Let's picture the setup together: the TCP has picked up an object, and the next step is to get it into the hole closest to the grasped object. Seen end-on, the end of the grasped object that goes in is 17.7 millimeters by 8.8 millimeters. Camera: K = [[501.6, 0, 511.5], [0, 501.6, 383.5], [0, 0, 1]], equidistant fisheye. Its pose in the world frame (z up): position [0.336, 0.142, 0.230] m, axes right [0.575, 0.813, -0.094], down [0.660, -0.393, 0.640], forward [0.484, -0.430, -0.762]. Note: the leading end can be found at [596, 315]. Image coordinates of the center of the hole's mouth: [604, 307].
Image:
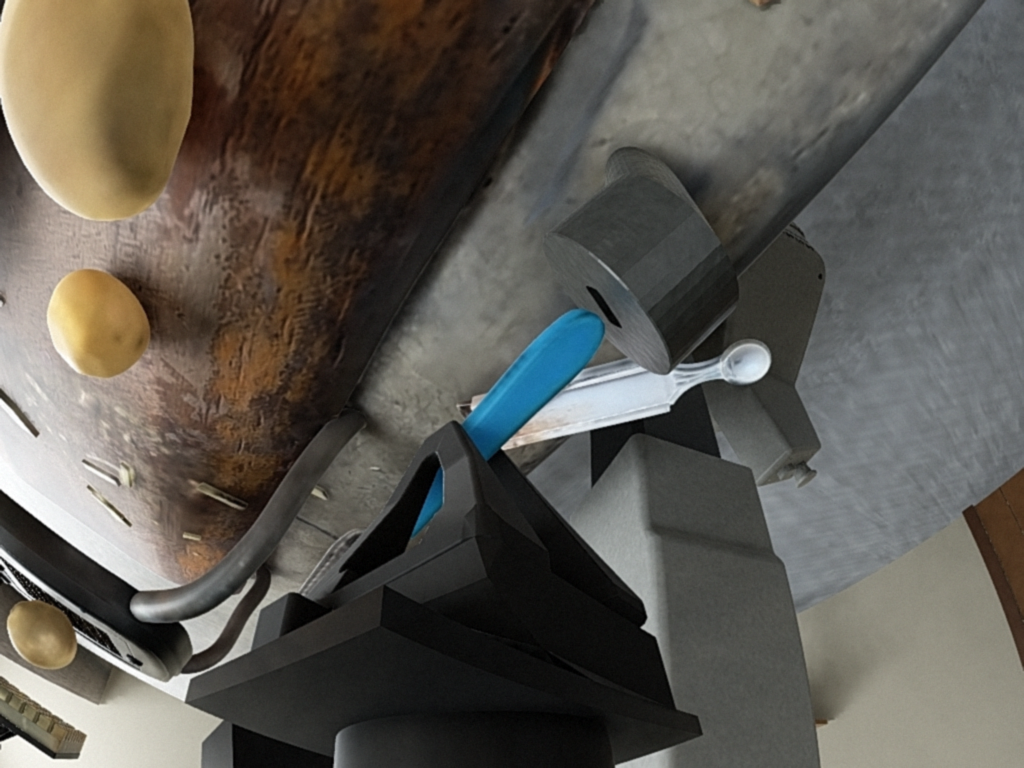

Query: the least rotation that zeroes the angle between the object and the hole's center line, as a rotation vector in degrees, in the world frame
[2, -2, -4]
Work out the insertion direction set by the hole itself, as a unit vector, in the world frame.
[0.00, 0.86, -0.51]
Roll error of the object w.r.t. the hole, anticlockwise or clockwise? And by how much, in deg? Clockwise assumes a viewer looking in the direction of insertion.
Anticlockwise, 1°
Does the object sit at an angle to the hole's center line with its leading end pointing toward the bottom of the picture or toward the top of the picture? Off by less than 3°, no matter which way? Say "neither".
Up
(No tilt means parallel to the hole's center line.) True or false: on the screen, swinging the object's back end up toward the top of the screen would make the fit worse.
False
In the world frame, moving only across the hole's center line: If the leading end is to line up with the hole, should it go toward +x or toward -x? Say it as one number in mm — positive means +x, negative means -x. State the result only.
1.6
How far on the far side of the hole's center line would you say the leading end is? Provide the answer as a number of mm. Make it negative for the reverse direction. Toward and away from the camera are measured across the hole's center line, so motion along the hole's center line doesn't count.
-3.7
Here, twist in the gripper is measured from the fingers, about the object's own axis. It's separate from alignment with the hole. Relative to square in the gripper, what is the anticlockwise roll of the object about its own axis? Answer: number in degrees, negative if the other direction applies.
2
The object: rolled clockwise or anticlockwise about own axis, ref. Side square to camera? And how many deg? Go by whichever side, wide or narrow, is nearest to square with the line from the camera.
Clockwise, 28°
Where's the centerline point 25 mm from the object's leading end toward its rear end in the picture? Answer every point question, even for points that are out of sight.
[545, 369]
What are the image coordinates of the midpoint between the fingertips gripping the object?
[463, 444]
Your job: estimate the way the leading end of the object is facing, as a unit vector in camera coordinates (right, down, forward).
[0.69, -0.73, 0.02]
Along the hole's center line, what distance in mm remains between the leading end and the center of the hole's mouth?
5.0 mm
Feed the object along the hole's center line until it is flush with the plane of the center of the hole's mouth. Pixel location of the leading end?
[606, 305]
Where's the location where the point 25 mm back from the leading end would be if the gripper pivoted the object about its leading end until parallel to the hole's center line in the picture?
[540, 364]
